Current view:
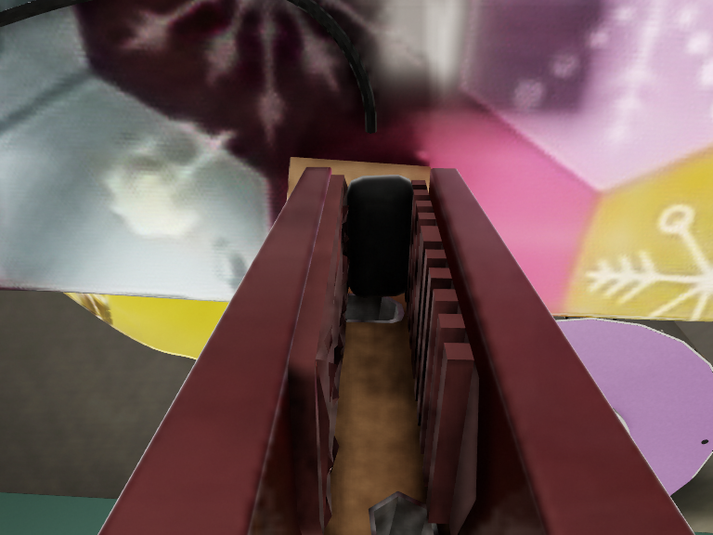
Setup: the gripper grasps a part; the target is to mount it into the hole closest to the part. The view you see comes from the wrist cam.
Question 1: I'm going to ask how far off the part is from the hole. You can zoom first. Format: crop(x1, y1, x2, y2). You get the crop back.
crop(230, 160, 470, 400)
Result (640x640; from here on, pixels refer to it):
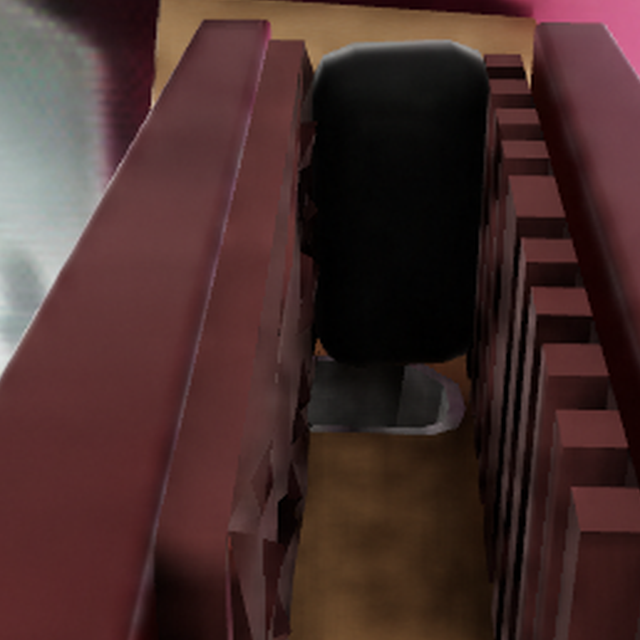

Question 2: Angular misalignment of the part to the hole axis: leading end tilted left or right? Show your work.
Leading end at [395, 352]
10 mm back along its center line: [399, 208]
If it were straight, that would be at [417, 209]
The difference has a component of 17.8 px left
At about 17.47 px/mm, that's 17.8 / 17.47 = 1.0 mm
Its rear end leans asin(1.0 / 10) = 6° that way, so its leading end points right
=> Right

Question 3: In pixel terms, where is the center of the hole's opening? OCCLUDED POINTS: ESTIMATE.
[361, 393]

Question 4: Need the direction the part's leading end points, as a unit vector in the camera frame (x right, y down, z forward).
[0.00, 0.85, 0.52]

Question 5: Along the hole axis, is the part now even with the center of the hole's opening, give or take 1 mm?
No

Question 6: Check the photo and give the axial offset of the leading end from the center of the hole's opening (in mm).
3.2

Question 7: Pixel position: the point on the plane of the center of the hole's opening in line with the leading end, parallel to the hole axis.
[388, 394]

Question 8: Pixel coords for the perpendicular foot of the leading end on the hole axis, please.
[367, 351]
